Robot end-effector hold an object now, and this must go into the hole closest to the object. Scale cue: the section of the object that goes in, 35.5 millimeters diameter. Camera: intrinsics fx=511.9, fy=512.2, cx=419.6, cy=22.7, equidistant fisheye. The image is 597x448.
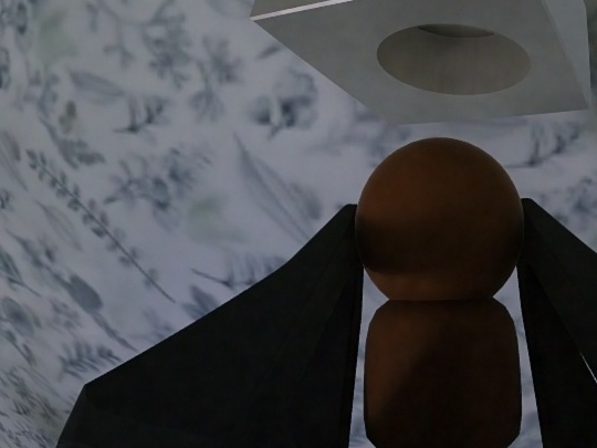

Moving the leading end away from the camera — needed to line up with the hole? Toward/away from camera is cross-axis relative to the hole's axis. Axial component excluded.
No

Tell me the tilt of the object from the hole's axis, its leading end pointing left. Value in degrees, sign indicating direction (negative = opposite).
7

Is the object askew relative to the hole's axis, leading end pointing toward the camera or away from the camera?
Toward

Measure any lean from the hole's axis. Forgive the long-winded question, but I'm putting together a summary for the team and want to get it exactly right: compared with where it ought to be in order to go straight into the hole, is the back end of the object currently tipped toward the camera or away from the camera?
Away

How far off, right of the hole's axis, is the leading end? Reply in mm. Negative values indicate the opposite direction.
-2.0
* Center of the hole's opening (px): [453, 64]
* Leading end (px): [437, 140]
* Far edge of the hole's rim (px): [450, 94]
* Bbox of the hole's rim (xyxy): [376, 23, 530, 94]
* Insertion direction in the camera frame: [0.11, -0.85, 0.51]
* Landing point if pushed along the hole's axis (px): [444, 66]
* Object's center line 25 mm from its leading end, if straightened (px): [425, 251]
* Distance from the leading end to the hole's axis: 2.5 mm
